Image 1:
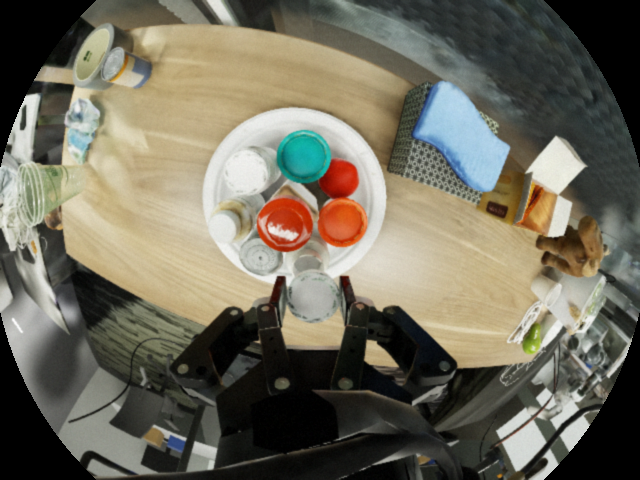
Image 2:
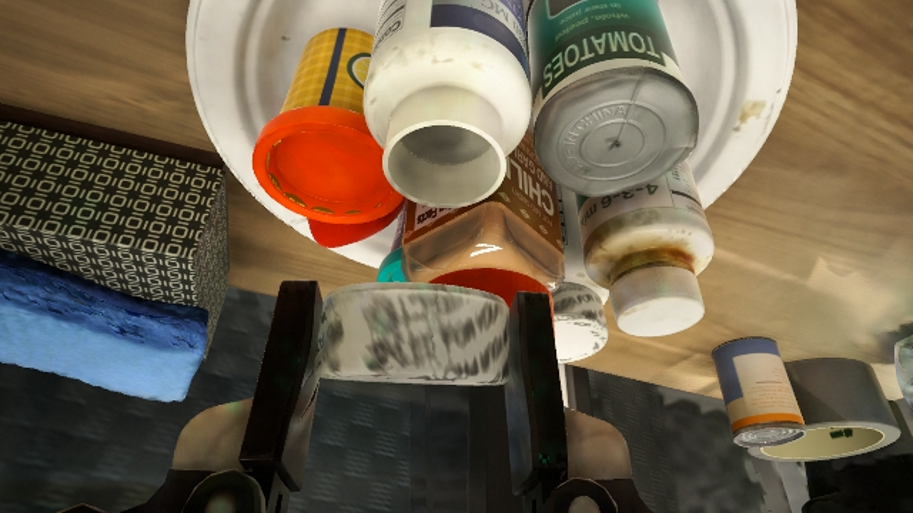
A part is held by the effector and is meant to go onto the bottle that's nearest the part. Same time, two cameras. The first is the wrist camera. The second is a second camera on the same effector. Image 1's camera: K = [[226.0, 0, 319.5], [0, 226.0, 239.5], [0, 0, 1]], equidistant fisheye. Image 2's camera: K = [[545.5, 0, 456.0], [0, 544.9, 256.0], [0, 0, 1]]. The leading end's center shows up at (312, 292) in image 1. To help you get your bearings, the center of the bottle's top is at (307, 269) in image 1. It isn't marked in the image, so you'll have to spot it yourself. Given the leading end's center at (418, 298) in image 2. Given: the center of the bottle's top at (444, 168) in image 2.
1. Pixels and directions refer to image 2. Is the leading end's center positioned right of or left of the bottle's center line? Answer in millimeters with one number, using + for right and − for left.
-4.2

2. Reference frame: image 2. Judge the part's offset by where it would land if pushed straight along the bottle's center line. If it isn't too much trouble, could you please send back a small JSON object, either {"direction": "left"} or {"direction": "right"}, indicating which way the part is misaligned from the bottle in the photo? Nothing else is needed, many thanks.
{"direction": "left"}

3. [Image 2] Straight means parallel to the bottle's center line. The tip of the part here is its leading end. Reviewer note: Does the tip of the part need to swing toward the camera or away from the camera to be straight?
The tip needs to swing 20° away from the camera.

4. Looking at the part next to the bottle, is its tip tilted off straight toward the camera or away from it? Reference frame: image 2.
Its tip is tilted off toward the camera.
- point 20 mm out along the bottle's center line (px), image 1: (307, 280)
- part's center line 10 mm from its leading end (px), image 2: (415, 345)
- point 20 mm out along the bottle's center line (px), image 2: (441, 231)
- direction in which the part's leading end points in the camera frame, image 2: [0.04, -0.97, 0.26]
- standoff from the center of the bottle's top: 38.1 mm
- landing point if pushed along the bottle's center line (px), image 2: (427, 168)
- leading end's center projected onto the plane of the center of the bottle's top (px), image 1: (311, 269)
